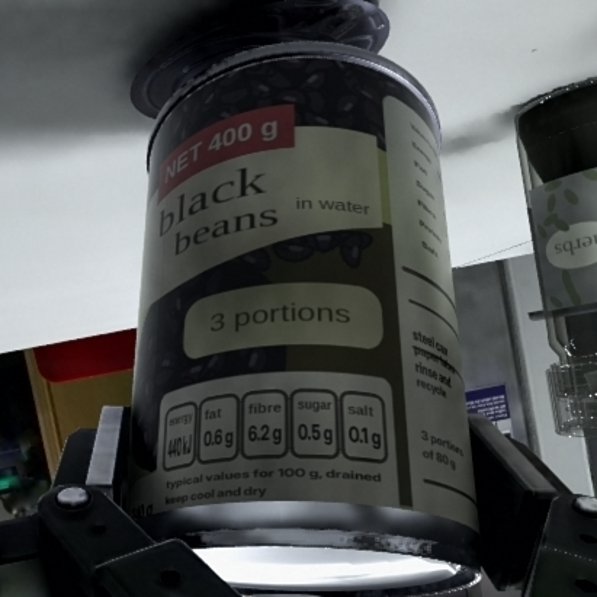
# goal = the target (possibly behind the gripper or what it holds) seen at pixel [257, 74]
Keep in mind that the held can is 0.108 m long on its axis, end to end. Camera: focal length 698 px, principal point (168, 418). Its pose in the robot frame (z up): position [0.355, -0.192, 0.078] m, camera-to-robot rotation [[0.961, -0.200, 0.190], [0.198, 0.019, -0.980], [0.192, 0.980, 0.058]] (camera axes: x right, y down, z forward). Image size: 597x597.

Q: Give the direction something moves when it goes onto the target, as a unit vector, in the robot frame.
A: [0.00, 0.00, -1.00]
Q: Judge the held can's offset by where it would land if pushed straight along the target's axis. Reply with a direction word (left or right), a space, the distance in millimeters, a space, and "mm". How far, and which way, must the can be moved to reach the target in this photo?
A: left 3.9 mm
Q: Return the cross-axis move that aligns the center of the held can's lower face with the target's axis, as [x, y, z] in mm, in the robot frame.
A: [-3.8, -1.0, 0.0]
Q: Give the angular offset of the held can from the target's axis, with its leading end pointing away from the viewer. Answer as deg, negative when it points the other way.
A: 27
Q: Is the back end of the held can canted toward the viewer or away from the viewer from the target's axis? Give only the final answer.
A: Toward
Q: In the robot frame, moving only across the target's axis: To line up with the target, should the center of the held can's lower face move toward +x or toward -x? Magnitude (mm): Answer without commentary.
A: 3.8 mm -x
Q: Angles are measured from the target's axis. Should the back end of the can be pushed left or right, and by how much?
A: Right, 8°
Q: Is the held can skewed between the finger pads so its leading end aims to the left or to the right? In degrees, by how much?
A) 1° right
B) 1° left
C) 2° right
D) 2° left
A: C
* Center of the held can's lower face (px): (288, 161)
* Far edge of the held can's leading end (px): (294, 244)
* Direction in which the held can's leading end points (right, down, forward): [0.05, -0.93, 0.35]
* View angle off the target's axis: 69°
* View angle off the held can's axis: 49°
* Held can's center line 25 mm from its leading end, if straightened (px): (305, 256)
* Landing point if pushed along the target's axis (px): (272, 71)
